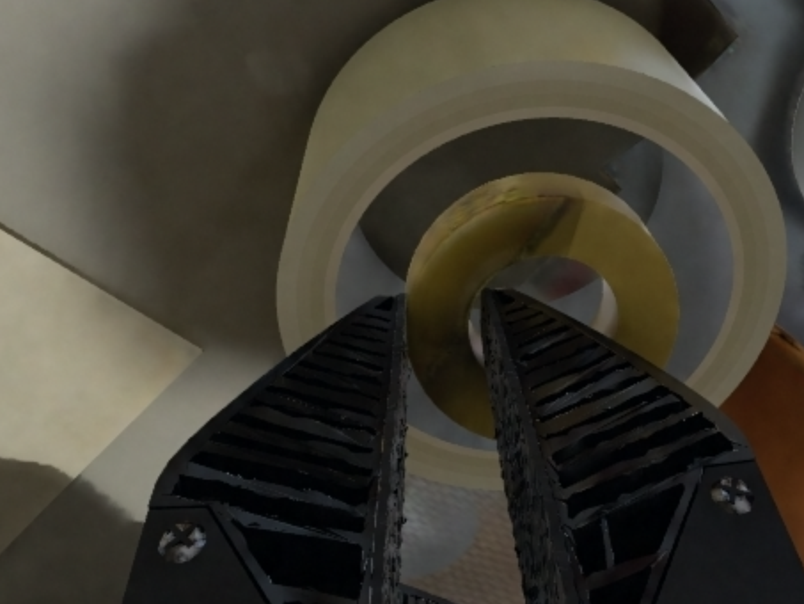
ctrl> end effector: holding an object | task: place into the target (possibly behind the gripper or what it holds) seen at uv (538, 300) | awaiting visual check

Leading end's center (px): (534, 292)
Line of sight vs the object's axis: 30°
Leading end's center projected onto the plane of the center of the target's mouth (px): (531, 279)
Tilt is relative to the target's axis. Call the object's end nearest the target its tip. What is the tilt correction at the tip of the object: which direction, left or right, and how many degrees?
Right, 2°
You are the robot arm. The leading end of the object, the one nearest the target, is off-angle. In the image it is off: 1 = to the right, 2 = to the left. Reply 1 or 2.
2
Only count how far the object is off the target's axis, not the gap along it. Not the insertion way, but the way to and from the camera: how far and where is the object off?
5 mm too close to the camera
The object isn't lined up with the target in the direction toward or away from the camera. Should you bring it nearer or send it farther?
Farther
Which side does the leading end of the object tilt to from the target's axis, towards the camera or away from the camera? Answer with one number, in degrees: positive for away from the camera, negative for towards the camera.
+7
